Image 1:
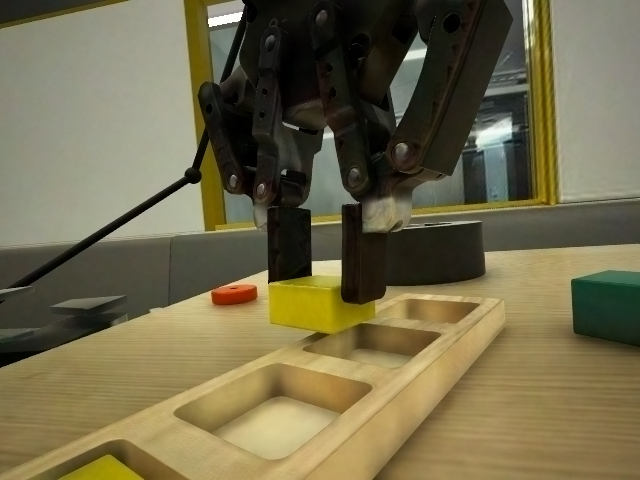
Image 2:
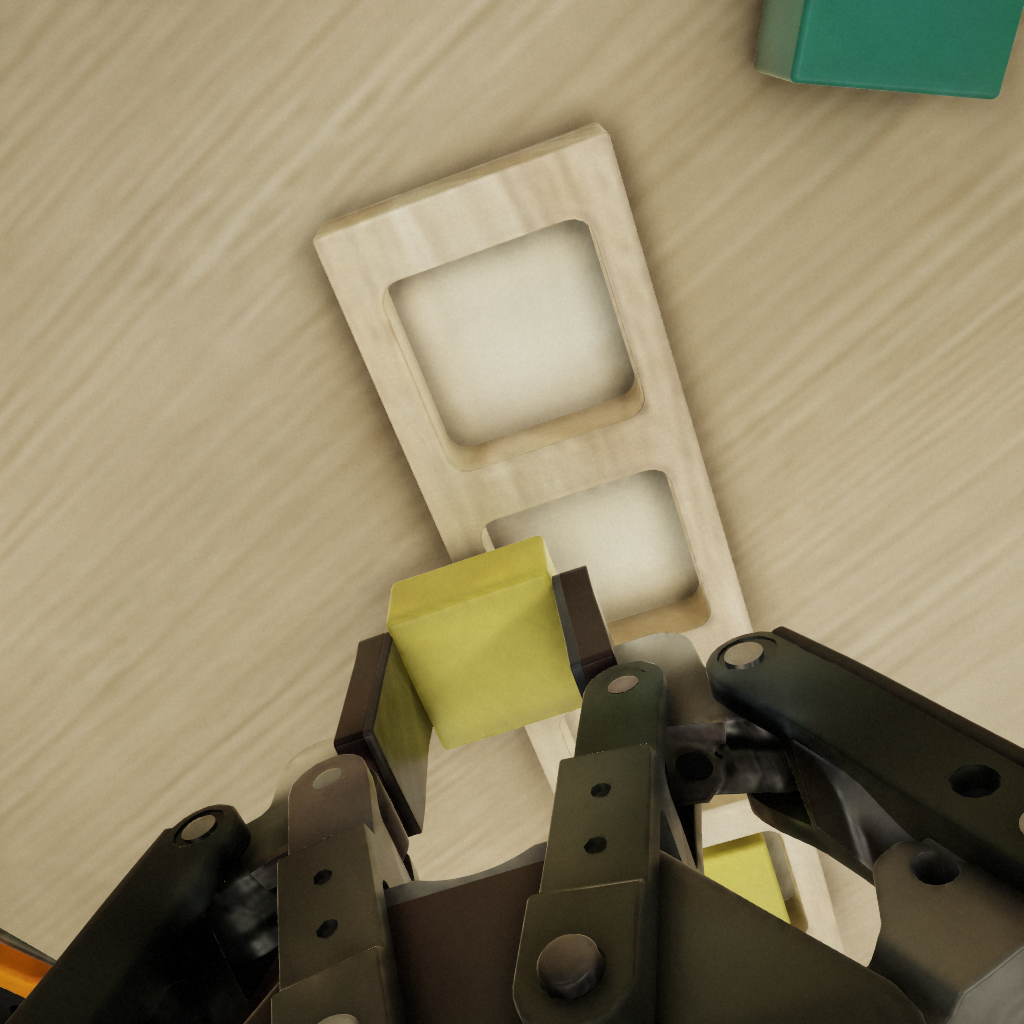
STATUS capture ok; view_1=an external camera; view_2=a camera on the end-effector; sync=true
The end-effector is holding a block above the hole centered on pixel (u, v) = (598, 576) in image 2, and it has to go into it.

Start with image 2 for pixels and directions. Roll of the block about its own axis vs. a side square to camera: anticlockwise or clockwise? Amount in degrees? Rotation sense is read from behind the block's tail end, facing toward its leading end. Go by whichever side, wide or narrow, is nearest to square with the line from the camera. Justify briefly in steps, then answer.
Across its leading end, its midline runs from (418, 645) to (566, 597)
Square to the camera, that would run from (413, 624) to (570, 618)
So it's rolled about 18° anticlockwise
=> anticlockwise, 18°

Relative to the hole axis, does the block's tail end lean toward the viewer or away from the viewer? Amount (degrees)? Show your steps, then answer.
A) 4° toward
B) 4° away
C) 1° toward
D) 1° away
If it were straight, the block would be seen about 34° from end-on
It's seen about 30° from end-on
Its tail end leans 34 - 30 = 4° toward the viewer, so its leading end points away from the viewer
=> A

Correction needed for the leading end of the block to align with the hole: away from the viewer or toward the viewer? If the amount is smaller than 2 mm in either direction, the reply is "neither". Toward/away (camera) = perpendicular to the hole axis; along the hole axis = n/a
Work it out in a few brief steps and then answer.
Image 2: leading end at (492, 621), hole at (598, 576)
Image 1: leading end at (323, 321), hole at (373, 340)
Let g be the gap along the axis, d the offset away from image 2's camera, and s the offset to the right in image 2
s ≈ -22.7 mm
In image 2 it looks 4.4 mm out along the axis: 0.53 g + 0.85 d + 0.09 s = 4.4
In image 1 it looks 8.5 mm out along the axis: 0.95 g - 0.22 d - 0.22 s = 8.5
Solving: g = 4.8 mm, d = 4.6 mm
=> toward

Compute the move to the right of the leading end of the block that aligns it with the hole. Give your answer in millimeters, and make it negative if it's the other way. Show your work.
Leading end at (492, 621), hole at (598, 576)
Gap along the axis ≈ 4.9 mm
Pushed straight in, it lands at (491, 608)
Its miss has a component of 110.4 px to the left
Scale that way ≈ 4.86 px/mm
Offset = 110.4 / 4.86 = 22.7 mm
=> 22.7

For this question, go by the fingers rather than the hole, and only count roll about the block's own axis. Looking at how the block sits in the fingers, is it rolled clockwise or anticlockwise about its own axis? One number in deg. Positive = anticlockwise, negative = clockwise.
0

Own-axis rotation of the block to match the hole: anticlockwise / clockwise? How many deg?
0°

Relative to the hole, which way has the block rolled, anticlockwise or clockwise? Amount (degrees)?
0°
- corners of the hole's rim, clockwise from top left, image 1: (297, 349), (356, 321), (445, 332), (397, 369)
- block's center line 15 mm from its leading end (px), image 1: (322, 284)
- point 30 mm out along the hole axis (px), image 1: (367, 259)
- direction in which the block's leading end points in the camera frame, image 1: [0.03, 1.00, 0.01]
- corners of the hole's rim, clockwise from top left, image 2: (475, 526), (666, 464), (715, 623), (537, 677)
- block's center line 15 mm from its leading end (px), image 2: (493, 661)
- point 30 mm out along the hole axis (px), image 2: (617, 663)
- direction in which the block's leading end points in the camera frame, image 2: [-0.04, -0.41, 0.91]
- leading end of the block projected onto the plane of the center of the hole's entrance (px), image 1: (324, 333)

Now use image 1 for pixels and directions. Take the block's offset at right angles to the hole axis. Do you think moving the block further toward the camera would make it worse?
No

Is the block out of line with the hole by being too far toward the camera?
No
